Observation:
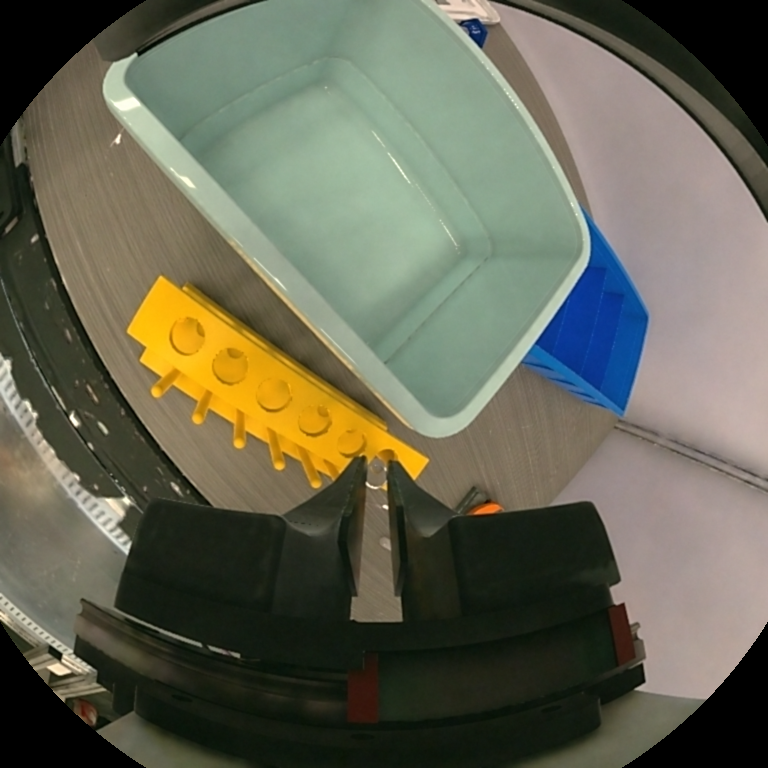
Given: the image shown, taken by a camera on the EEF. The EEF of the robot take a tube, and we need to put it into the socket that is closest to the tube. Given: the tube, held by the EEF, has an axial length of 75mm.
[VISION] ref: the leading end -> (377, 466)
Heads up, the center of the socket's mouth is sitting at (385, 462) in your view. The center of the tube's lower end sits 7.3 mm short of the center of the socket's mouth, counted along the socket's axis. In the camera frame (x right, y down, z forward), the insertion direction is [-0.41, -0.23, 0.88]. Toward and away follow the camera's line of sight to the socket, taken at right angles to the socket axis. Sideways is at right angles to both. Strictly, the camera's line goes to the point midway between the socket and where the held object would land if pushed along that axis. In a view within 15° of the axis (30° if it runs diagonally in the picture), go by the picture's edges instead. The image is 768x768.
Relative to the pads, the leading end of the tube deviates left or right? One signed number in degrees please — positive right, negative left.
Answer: -0.1

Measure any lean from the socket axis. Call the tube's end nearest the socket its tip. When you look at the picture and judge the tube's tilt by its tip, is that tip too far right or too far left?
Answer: The tip is too far right.

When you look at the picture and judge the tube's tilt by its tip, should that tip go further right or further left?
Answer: The tip should go further left.

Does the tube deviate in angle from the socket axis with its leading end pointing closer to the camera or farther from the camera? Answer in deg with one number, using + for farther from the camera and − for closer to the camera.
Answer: 34.6

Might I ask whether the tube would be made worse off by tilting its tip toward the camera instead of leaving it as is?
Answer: No

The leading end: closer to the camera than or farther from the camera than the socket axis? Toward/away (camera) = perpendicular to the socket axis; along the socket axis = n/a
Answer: Closer

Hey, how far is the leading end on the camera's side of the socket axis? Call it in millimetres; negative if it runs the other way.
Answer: 8

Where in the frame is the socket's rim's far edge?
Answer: (393, 470)

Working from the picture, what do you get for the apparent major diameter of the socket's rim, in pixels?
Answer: 29 px

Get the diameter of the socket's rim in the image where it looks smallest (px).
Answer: 23 px

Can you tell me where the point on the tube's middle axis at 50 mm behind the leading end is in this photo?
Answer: (376, 471)

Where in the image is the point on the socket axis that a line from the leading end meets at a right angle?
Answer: (389, 466)

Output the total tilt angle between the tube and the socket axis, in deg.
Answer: 34.7°
